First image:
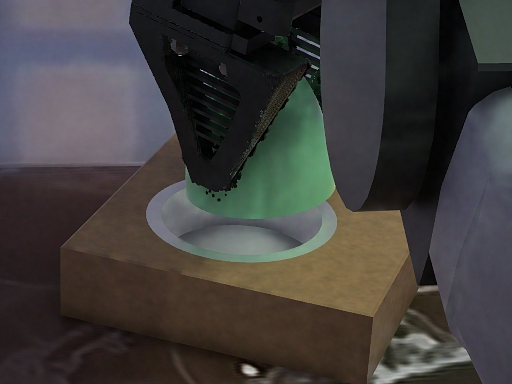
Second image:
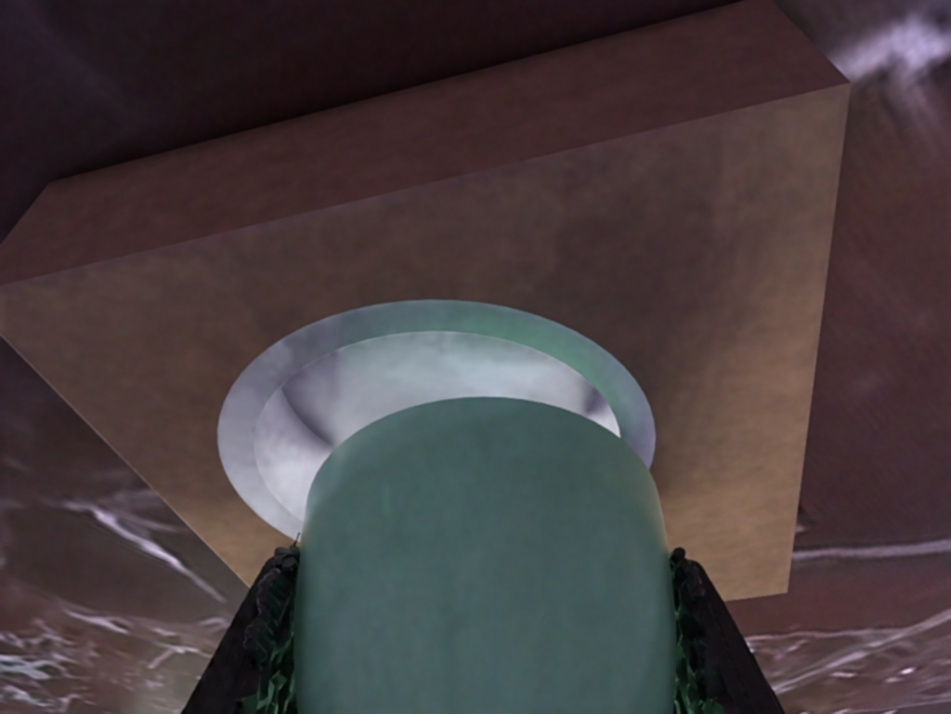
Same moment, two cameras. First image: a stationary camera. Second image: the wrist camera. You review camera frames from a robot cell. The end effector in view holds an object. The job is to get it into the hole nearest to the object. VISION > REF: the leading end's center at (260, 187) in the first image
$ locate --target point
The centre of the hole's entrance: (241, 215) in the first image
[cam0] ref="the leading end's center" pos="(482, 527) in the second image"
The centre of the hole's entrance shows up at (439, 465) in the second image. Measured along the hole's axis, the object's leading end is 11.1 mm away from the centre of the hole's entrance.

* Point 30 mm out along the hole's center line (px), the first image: (245, 148)
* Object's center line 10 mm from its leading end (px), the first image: (259, 164)
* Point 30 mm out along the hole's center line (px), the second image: (436, 625)
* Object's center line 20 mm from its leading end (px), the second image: (484, 634)
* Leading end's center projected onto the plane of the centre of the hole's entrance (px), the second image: (480, 475)
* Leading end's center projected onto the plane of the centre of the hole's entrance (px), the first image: (259, 211)
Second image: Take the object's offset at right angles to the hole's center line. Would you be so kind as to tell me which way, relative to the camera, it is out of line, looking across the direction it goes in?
Away from the camera
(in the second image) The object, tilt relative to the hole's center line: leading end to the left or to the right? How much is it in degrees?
1° right
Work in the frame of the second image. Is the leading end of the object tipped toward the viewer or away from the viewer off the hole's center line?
Away
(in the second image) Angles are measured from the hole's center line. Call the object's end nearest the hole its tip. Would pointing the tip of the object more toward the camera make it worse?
No
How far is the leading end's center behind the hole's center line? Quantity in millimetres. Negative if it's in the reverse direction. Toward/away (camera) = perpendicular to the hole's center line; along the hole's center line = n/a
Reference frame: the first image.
+5
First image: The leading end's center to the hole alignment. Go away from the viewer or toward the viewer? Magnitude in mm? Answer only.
5 mm toward
